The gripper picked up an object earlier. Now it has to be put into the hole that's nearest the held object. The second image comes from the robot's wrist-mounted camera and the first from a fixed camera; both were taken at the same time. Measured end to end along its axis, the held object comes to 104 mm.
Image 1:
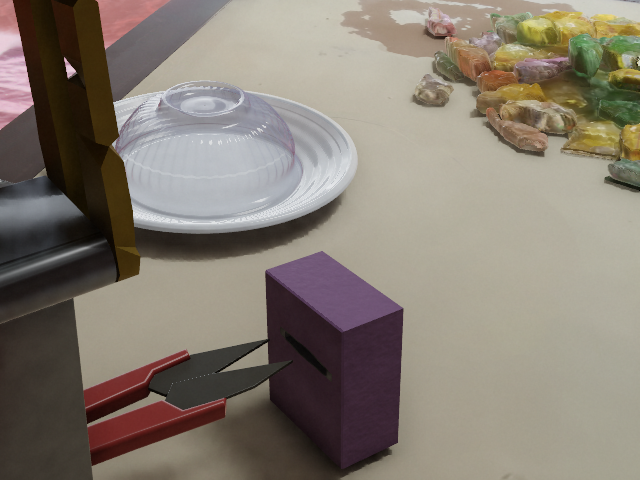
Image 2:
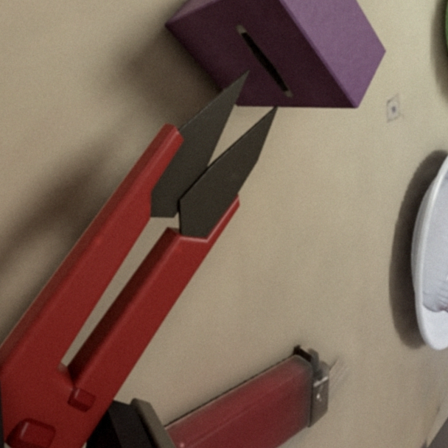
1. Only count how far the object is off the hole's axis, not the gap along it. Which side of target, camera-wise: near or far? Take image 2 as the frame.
Near.

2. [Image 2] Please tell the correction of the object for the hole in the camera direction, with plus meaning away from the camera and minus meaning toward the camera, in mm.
+4 mm

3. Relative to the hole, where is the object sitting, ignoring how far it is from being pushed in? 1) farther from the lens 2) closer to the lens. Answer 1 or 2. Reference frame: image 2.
2

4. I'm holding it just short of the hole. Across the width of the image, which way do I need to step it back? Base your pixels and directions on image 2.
To the left.

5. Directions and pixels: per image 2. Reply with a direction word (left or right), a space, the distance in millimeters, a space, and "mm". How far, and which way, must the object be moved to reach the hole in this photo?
left 3 mm

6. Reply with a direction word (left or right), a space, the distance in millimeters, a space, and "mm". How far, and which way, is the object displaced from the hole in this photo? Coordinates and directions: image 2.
right 3 mm
